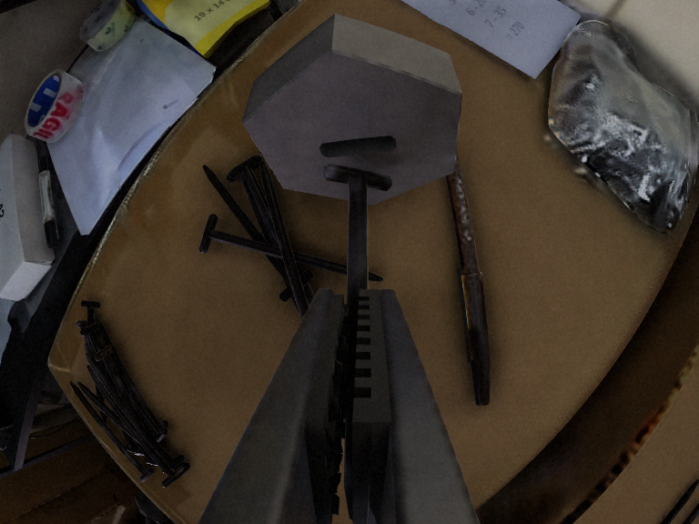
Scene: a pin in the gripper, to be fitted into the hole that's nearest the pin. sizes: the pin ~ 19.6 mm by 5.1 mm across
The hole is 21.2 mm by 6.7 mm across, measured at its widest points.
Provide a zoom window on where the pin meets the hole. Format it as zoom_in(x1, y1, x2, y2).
zoom_in(160, 40, 470, 350)
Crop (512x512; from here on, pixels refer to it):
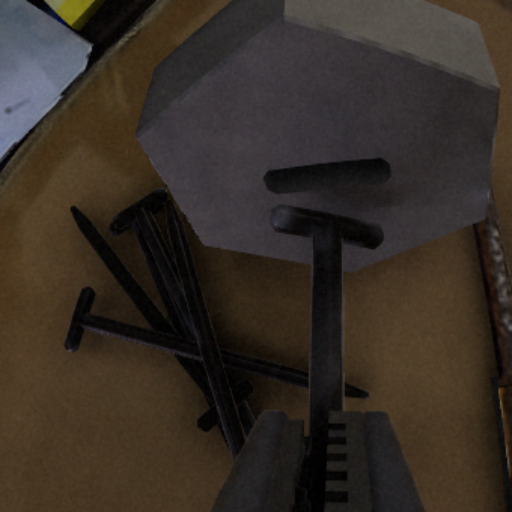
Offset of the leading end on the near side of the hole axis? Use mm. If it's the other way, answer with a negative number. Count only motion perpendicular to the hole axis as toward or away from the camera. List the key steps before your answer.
Leading end at (327, 215), hole at (326, 176)
Gap along the axis ≈ 4.8 mm
Pushed straight in, it lands at (327, 194)
Its miss has a component of 17.8 px to the far side
Scale that way ≈ 3.76 px/mm
Offset = 17.8 / 3.76 = 4.7 mm
Answer: -4.7
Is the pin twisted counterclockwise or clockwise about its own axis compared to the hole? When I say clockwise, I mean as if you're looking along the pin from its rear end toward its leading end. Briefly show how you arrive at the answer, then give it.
Across its leading end, its midline runs from (270, 205) to (381, 226)
Matched to the hole, that would run from (271, 221) to (385, 210)
So it's rolled about 27° clockwise
Answer: clockwise
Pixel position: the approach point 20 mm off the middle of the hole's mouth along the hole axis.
(327, 277)
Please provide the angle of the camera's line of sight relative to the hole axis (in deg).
49
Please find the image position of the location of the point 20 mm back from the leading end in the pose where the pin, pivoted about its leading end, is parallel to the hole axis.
(328, 320)
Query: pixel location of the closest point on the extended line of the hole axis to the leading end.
(327, 198)
